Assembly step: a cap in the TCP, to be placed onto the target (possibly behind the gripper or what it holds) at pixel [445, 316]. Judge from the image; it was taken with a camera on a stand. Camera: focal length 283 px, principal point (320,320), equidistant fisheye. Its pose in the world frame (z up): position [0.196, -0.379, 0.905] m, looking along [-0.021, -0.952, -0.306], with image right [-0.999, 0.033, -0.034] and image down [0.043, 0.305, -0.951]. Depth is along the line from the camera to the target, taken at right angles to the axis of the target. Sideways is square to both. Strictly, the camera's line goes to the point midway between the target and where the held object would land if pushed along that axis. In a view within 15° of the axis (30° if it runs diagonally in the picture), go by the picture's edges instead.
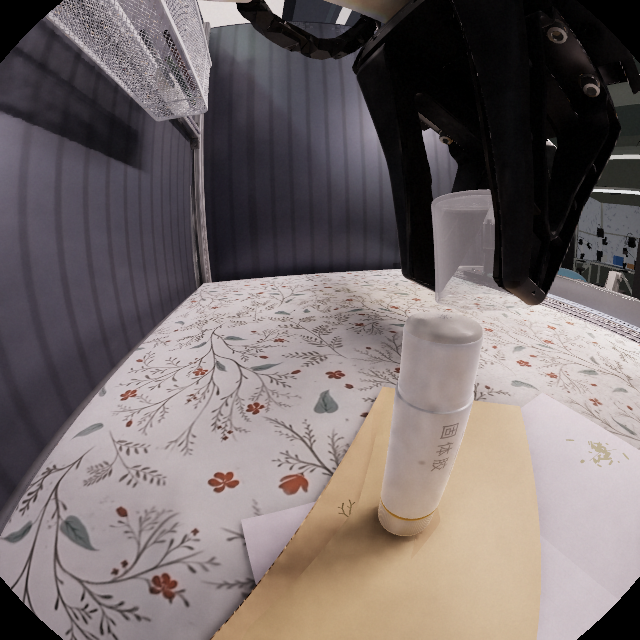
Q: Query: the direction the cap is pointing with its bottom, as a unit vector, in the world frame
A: [-0.05, 0.10, -0.99]

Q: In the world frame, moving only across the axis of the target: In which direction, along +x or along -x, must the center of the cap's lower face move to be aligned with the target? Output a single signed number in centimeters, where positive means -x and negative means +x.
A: -0.63

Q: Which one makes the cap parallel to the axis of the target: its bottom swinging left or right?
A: Left

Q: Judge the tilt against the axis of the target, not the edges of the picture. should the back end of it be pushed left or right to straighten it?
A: right

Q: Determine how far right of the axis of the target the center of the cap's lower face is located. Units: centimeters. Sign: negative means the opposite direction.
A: 1.04

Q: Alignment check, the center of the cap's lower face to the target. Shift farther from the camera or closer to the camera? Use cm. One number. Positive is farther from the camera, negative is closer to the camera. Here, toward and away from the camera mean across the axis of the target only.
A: 0.48

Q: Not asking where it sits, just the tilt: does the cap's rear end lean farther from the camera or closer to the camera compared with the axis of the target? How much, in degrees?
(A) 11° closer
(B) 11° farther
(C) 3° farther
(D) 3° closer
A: C

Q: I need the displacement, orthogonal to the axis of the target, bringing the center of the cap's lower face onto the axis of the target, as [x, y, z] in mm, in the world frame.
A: [6.3, -9.5, 0.0]
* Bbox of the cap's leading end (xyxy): [435, 293, 533, 311]
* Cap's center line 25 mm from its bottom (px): (479,200)
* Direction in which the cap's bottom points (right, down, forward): [0.09, 0.97, 0.21]
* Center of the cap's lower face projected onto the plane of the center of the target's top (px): (481,326)
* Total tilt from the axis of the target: 7°
